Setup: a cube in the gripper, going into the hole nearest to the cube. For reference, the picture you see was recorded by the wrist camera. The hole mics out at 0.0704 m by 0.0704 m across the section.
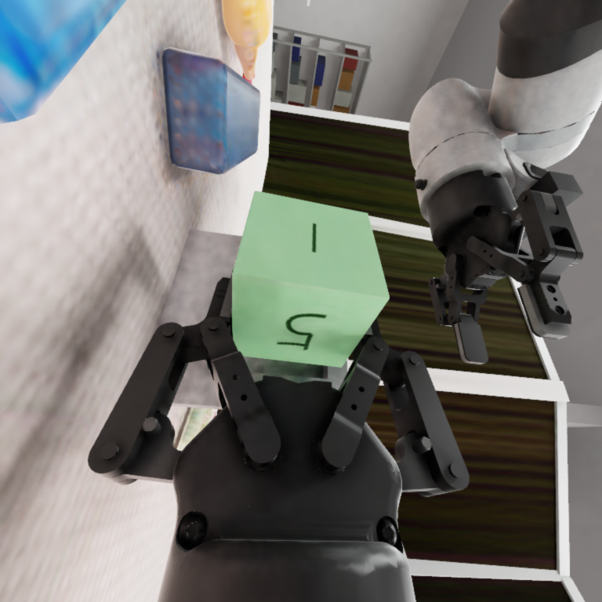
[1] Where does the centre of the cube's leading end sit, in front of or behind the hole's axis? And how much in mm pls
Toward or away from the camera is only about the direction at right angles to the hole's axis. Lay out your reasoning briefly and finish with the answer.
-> Leading end at [290, 317], hole at [281, 325]
Gap along the axis ≈ 10.7 mm
Pushed straight in, it lands at [289, 322]
Its miss has a component of 4.4 px away from the viewer
Scale that way ≈ 1.27 px/mm
Offset = 4.4 / 1.27 = 3.5 mm
Final answer: 3.5 mm behind

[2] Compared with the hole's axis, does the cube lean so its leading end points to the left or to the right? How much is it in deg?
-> 2° left

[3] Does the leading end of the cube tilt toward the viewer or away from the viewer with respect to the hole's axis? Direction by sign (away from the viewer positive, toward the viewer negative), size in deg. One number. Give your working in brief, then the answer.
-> Leading end at [290, 317]
50 mm back along its center line: [305, 264]
If it were straight, that would be at [299, 280]
The difference has a component of 18.2 px away from the viewer
At about 1.52 px/mm, that's 18.2 / 1.52 = 12.0 mm
Its tail end leans asin(12.0 / 50) = 14° that way, so its leading end points toward the viewer
Final answer: -14

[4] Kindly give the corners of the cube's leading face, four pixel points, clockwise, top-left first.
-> [248, 274], [335, 288], [341, 368], [231, 355]

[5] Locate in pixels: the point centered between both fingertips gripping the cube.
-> [296, 289]

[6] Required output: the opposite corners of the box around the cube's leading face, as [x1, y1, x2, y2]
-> [231, 274, 341, 368]

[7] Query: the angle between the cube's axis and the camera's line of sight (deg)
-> 38

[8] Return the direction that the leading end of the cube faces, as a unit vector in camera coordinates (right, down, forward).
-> [-0.20, 0.63, 0.75]

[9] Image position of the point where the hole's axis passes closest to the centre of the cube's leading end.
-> [282, 319]
